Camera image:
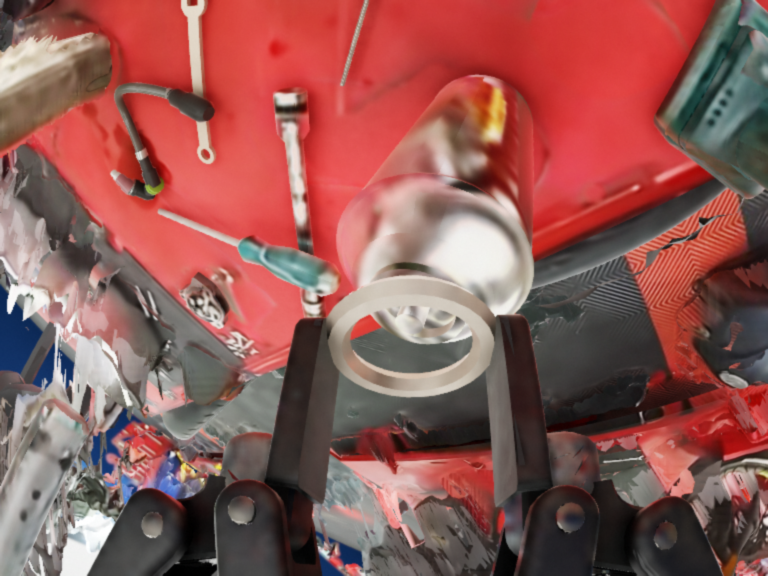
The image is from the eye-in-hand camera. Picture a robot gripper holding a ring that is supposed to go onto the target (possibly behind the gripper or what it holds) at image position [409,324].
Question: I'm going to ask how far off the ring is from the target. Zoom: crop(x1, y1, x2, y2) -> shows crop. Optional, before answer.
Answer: crop(260, 220, 500, 460)
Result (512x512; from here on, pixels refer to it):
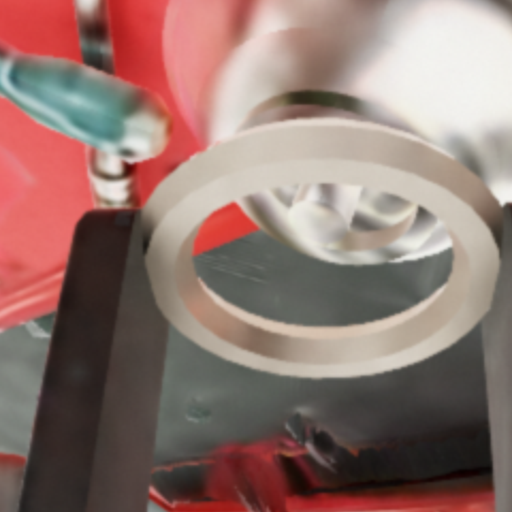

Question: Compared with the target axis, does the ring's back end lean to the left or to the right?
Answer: right

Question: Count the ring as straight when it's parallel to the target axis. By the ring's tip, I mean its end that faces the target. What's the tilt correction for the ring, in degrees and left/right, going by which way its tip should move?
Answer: 15° right

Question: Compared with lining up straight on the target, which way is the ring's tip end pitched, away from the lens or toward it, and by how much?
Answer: Away from the lens, 4°

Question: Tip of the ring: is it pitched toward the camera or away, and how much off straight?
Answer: Away, 4°

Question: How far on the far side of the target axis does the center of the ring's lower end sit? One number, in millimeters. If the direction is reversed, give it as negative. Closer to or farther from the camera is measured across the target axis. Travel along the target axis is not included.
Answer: -10.3

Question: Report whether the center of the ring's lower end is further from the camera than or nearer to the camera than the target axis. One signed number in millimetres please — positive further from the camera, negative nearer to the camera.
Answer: -10.3
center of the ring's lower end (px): (323, 247)
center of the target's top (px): (317, 222)
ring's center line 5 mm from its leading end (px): (322, 282)
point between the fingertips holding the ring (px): (323, 243)
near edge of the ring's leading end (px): (369, 115)
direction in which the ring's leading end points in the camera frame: [0.06, -0.68, 0.73]
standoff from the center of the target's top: 11.5 mm
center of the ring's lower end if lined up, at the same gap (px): (291, 290)
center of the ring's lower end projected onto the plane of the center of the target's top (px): (349, 176)
